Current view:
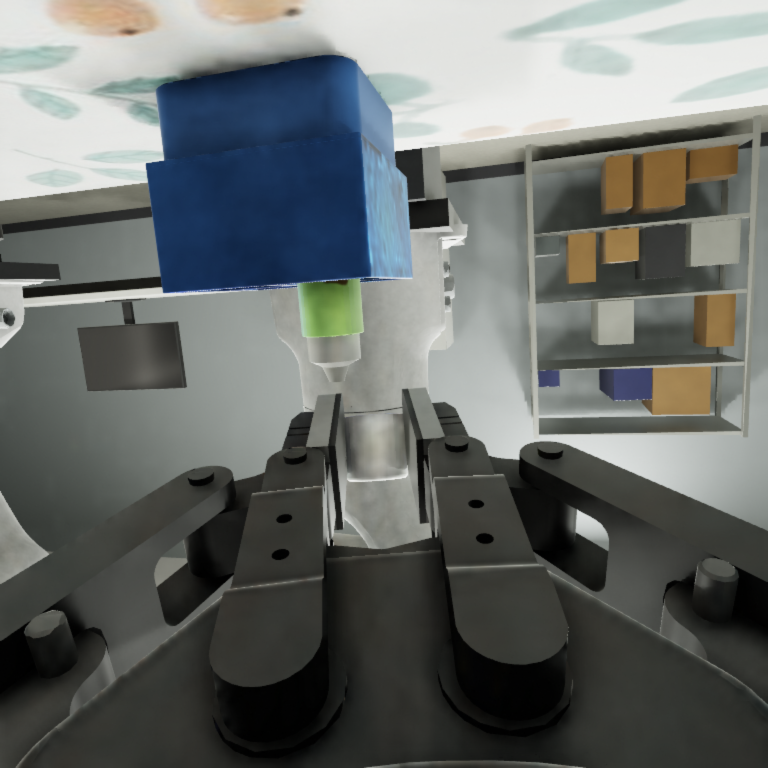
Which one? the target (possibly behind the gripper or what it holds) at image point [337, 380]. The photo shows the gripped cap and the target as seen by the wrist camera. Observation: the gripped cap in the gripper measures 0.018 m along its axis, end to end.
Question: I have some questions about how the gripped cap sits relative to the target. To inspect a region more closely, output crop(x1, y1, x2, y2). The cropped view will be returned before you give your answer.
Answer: crop(270, 330, 430, 490)
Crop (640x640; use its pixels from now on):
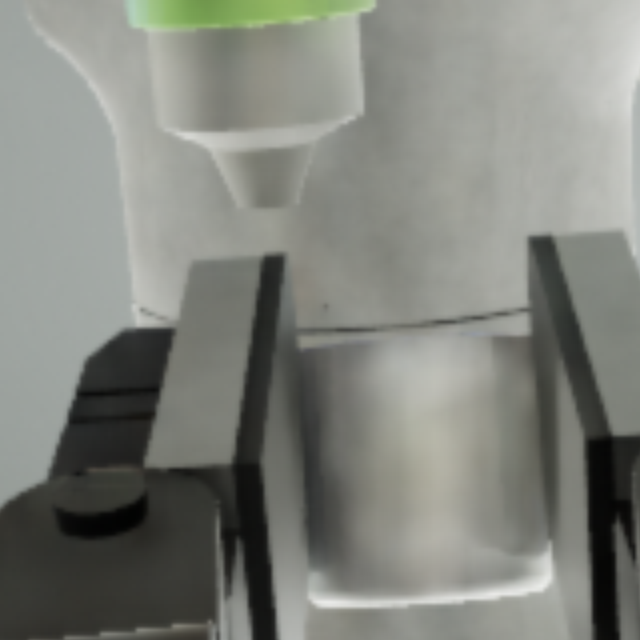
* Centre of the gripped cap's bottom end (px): [413, 344]
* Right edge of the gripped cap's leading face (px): [534, 336]
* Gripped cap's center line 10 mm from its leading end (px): [422, 481]
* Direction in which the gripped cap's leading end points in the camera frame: [-0.07, -0.99, 0.12]
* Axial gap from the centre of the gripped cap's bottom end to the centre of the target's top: 10.9 mm
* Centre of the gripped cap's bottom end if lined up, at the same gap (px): [280, 348]
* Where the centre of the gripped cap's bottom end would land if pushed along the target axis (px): [401, 198]
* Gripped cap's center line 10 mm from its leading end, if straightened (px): [422, 475]

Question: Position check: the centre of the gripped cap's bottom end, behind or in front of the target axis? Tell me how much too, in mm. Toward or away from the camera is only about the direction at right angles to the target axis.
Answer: 2.4 mm in front

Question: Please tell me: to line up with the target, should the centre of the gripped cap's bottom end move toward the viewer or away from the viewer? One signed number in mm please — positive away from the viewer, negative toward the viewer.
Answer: 2.4

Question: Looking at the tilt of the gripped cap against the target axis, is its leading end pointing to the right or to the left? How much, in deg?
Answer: 0.9 deg right

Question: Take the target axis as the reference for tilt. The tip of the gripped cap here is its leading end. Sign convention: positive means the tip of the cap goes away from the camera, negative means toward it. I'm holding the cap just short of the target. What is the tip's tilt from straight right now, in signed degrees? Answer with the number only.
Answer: 16.5

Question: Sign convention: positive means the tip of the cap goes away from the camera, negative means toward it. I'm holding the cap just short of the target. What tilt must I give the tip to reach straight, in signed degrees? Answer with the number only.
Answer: -16.5
